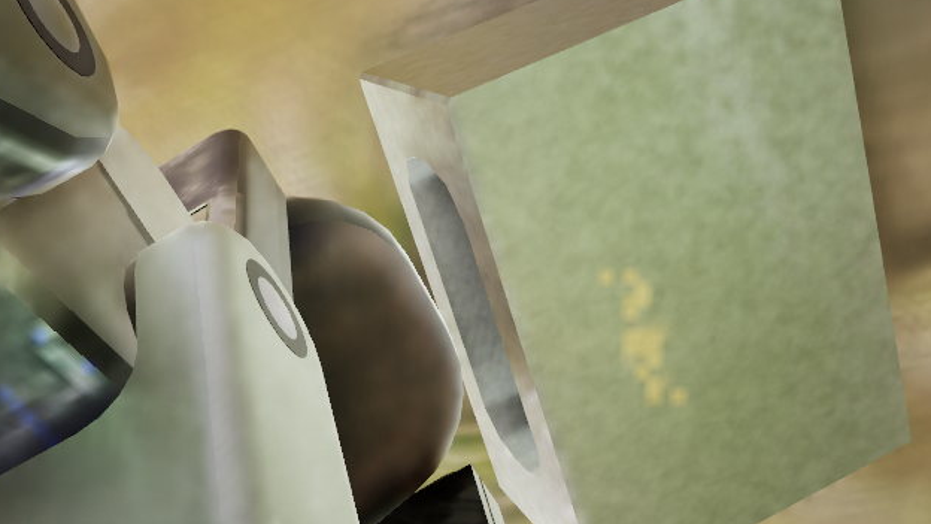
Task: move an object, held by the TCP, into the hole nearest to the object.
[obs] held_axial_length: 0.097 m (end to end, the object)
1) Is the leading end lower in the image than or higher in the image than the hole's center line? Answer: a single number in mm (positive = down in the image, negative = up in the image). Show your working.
Leading end at (419, 285), hole at (474, 322)
Gap along the axis ≈ 3.7 mm
Pushed straight in, it lands at (449, 271)
Its miss has a component of 56.3 px up in the image
Scale that way ≈ 9.28 px/mm
Offset = 56.3 / 9.28 = 6.1 mm
Answer: -6.1

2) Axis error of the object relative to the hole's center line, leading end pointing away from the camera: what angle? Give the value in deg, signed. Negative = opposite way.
+4

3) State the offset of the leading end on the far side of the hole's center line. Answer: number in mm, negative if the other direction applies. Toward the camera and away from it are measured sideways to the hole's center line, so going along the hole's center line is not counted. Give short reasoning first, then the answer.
Leading end at (419, 285), hole at (474, 322)
Gap along the axis ≈ 3.7 mm
Pushed straight in, it lands at (449, 271)
Its miss has a component of 1.1 px away from the camera
Scale that way ≈ 2.3 px/mm
Offset = 1.1 / 2.3 = 0.5 mm
Answer: +0.5
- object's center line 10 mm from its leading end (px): (347, 340)
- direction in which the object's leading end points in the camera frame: [0.78, -0.58, 0.25]
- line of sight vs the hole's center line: 76°
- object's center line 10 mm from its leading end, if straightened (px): (335, 323)
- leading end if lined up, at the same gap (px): (444, 336)
